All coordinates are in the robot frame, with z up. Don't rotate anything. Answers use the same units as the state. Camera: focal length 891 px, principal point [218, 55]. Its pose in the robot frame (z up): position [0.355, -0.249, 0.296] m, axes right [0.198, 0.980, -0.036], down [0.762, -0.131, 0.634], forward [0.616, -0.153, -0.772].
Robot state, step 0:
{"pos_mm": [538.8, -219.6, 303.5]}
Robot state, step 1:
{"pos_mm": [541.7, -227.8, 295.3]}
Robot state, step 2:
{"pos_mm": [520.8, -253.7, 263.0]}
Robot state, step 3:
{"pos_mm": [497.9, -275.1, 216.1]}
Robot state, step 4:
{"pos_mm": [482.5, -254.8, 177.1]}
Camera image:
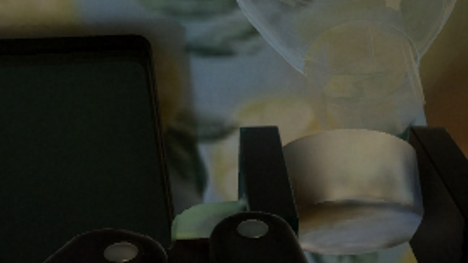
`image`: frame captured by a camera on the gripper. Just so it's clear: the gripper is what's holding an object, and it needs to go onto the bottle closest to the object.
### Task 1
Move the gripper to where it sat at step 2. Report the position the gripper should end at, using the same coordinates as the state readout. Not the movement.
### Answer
[520.8, -253.7, 263.0]
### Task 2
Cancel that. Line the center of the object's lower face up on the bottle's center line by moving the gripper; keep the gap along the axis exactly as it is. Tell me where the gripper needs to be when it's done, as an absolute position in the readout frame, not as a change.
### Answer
[481.1, -248.8, 177.1]
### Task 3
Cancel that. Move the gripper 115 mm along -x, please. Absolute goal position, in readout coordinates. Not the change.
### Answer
[367.5, -254.8, 177.1]
